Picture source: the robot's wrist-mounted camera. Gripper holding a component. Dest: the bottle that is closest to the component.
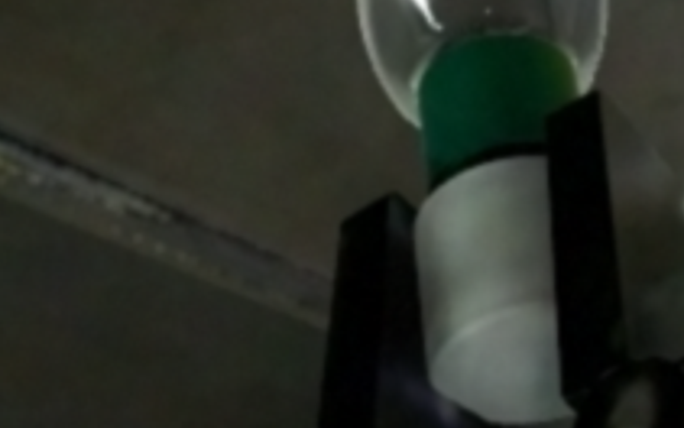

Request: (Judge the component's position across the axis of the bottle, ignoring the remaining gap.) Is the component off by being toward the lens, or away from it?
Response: Toward the lens, 4.1 mm.
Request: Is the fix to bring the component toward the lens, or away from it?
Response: Away from the lens, 4.1 mm.
